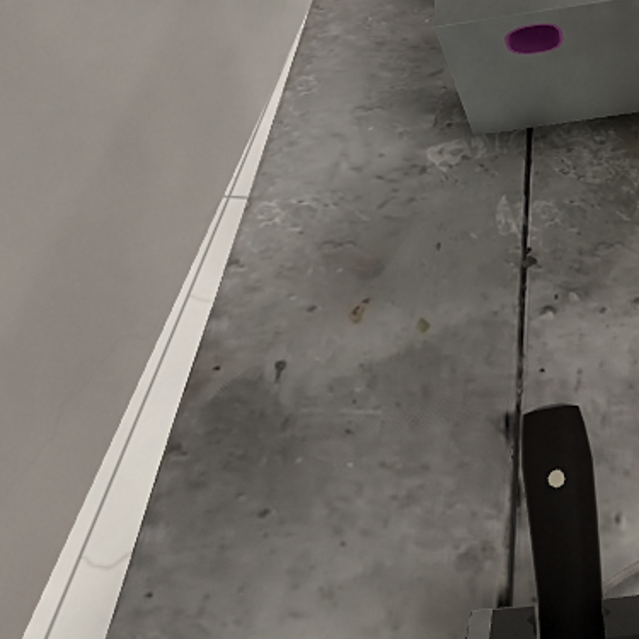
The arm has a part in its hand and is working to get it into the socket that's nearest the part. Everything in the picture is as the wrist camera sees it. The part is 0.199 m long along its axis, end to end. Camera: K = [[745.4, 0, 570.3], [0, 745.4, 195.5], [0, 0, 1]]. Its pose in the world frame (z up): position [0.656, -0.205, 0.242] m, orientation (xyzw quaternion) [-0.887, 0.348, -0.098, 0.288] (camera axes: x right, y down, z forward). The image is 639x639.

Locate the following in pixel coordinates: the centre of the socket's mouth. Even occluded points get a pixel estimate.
(534, 39)
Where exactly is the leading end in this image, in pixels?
(553, 405)
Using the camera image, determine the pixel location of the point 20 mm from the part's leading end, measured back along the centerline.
(558, 484)
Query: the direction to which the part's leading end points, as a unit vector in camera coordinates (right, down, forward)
[-0.08, -0.87, 0.48]
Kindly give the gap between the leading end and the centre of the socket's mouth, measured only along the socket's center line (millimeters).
137.7
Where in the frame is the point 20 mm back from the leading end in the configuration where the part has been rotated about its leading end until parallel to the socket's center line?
(558, 482)
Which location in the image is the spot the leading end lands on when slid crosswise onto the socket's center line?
(560, 399)
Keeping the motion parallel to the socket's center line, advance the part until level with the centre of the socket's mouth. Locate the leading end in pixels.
(529, 46)
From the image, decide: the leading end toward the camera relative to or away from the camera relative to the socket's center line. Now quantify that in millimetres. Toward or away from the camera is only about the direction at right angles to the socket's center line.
3.6 mm away
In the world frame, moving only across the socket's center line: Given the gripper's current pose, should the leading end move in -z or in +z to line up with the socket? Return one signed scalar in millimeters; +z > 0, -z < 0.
+3.5
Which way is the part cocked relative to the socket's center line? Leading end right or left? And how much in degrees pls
0°
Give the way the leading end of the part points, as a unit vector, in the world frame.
[0.61, 0.78, 0.12]
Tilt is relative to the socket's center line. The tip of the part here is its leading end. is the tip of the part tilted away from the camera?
no
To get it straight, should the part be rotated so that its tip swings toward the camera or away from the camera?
Away from the camera
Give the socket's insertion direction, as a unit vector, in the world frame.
[0.61, 0.79, 0.00]
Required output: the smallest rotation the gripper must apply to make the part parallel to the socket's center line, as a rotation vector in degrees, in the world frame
[-5, 4, 0]
